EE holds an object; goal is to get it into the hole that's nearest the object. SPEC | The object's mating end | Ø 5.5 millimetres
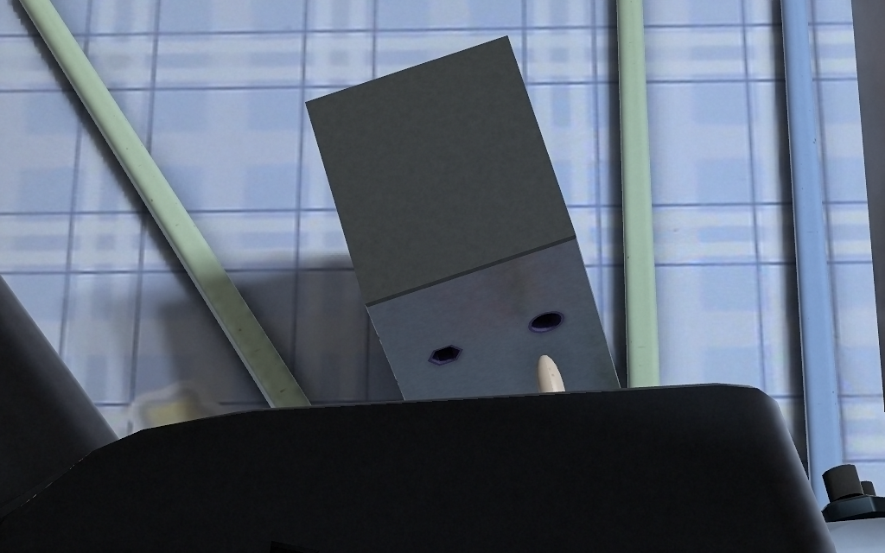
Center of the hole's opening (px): x=546, y=322
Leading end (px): x=542, y=355
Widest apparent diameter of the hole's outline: 31 px
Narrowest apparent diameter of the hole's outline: 16 px
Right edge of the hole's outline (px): x=561, y=317
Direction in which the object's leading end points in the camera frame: [-0.22, -0.91, 0.35]
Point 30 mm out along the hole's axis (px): x=586, y=445
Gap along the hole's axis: 6 mm
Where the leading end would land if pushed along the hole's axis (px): x=535, y=331
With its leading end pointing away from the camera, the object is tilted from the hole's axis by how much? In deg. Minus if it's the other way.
-11.8
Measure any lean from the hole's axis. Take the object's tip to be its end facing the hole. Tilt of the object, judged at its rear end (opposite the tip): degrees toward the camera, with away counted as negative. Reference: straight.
-11.8°
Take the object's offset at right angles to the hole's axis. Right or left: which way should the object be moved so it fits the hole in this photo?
right
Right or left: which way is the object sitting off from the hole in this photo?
left
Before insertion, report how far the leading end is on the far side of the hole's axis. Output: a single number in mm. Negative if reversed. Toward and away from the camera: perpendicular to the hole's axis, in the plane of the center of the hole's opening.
2
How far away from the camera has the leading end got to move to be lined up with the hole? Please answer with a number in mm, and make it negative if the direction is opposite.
-2
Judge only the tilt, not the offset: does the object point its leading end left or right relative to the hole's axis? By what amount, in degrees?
Right, 4.1°
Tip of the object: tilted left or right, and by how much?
Right by 4.1°
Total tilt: 12.4°
